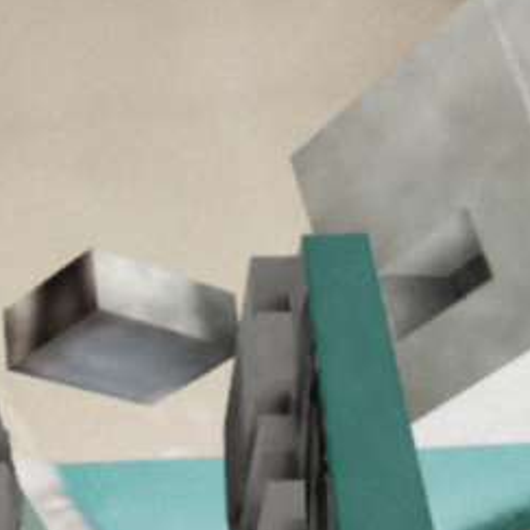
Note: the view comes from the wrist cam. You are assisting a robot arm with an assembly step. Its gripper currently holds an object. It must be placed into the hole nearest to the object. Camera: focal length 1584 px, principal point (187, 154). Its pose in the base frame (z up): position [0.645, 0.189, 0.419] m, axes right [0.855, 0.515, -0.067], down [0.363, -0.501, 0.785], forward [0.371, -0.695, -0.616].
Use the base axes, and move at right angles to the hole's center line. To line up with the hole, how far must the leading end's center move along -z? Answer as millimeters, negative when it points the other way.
3
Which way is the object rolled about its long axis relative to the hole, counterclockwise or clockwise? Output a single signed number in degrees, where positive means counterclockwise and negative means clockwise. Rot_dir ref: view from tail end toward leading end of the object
0.9
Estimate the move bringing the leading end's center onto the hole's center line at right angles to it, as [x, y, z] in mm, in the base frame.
[-1.1, 7.0, -2.9]
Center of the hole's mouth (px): (432, 275)
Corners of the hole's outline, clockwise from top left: (376, 273), (467, 205), (492, 277), (398, 342)
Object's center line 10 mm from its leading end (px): (83, 319)
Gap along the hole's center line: 19 mm
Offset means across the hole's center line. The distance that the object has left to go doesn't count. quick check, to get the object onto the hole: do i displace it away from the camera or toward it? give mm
toward the camera, 5 mm
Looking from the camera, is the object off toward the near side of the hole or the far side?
Far side
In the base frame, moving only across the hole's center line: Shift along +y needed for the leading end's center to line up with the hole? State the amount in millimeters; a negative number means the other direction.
7
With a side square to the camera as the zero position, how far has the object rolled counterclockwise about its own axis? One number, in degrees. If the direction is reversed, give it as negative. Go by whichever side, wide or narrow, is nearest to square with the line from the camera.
34.9
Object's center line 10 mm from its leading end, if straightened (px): (72, 351)
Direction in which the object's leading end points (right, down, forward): [0.74, 0.29, 0.60]
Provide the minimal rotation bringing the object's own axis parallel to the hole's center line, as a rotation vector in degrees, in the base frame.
[4, 9, 10]
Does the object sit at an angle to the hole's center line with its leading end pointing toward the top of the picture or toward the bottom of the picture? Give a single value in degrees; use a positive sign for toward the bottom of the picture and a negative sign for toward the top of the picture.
12.6
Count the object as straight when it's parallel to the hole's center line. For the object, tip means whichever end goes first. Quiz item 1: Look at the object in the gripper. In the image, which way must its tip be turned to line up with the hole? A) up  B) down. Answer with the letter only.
A
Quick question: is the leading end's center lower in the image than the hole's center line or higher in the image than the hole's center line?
Lower
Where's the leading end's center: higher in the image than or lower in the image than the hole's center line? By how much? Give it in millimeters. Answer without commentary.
6 mm lower
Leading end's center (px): (192, 351)
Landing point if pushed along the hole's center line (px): (389, 350)
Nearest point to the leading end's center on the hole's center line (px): (233, 269)
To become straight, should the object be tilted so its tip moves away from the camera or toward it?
It should be tilted so its tip moves toward the camera.
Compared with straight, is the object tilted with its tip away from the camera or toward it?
It's tilted with its tip away from the camera.
